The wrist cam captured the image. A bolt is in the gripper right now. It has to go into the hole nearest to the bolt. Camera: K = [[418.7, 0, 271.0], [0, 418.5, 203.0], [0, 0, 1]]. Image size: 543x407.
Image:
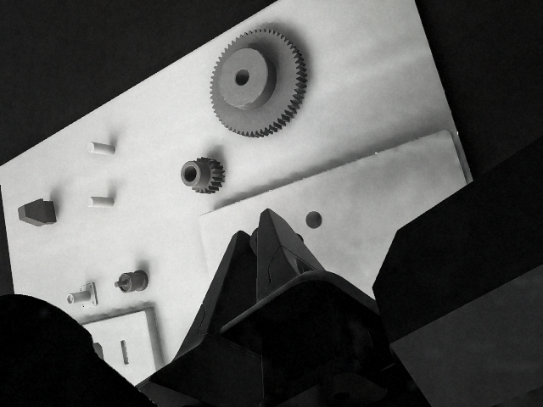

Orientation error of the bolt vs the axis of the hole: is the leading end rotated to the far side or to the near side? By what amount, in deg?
Unclear from this view: somewhere between 13° to the near side and 25° to the far side. A closer look or another angle would help.

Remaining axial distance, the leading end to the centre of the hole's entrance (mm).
33.4 mm

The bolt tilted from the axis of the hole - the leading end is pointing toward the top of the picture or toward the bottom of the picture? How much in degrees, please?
Can't tell exactly from this view: probably between 4° up and 33° down. A closer look or another angle would help.

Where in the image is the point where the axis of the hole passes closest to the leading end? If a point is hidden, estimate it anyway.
x=284, y=220

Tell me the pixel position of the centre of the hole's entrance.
x=313, y=219

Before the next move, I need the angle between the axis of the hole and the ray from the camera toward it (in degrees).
24°

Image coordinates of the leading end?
x=295, y=242

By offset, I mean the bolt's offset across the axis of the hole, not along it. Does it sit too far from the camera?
No.

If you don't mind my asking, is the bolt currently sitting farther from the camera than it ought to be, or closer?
closer

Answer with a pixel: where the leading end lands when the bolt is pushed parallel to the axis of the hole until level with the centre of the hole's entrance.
x=324, y=238

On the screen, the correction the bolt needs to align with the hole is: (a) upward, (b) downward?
(a) upward

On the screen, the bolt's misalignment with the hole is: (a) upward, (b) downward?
(b) downward
